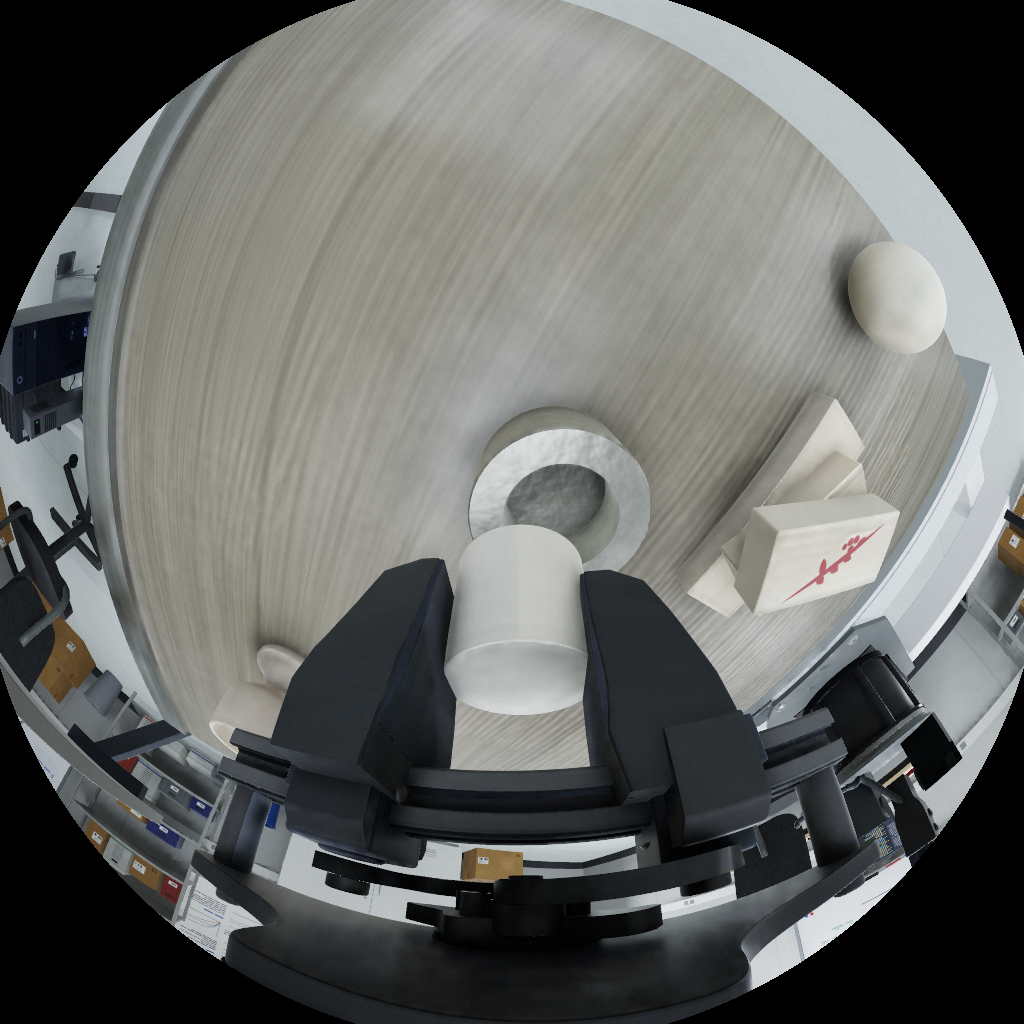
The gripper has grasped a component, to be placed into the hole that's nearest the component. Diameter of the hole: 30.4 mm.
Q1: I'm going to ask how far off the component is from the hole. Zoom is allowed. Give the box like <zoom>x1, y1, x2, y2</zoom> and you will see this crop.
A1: <zoom>300, 340, 660, 700</zoom>
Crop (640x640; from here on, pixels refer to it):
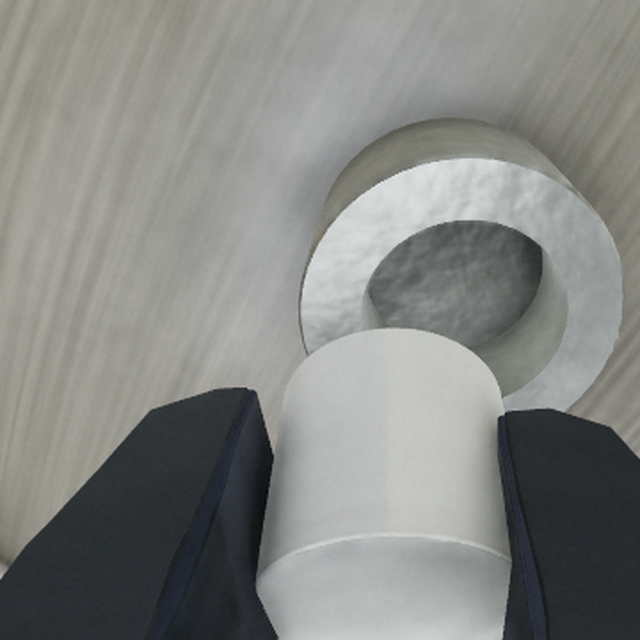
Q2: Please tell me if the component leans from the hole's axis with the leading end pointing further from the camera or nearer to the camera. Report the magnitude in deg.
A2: 9 degrees nearer
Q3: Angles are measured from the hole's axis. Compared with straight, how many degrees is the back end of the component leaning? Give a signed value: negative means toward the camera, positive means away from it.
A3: +9°
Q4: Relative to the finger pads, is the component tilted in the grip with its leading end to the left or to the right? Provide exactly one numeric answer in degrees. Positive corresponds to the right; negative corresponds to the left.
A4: 0
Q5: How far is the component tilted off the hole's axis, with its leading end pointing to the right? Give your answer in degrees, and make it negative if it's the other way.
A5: 1
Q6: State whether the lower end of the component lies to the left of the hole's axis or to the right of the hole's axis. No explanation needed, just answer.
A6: Left
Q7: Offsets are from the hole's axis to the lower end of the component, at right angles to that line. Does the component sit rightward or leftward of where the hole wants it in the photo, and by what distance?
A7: Leftward, 11.4 mm
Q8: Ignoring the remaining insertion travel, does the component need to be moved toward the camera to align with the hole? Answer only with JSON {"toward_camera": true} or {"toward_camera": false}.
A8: {"toward_camera": true}
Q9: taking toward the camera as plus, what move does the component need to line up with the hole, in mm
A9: +6.2 mm
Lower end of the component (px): x=392, y=413
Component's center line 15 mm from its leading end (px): x=393, y=503
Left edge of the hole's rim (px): x=361, y=331
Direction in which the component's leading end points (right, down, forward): [0.01, -0.58, 0.81]
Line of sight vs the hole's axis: 29 degrees
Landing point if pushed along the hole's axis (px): x=392, y=364
